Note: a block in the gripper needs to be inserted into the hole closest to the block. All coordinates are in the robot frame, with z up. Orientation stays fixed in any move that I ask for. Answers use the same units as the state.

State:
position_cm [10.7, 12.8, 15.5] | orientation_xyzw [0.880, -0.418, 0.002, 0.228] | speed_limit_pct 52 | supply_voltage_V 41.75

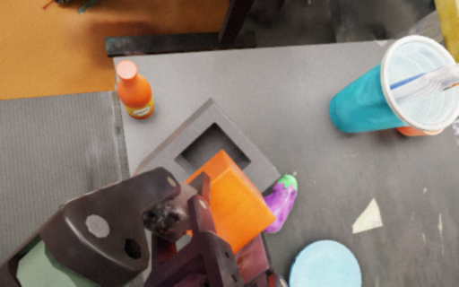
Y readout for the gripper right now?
12.8 cm
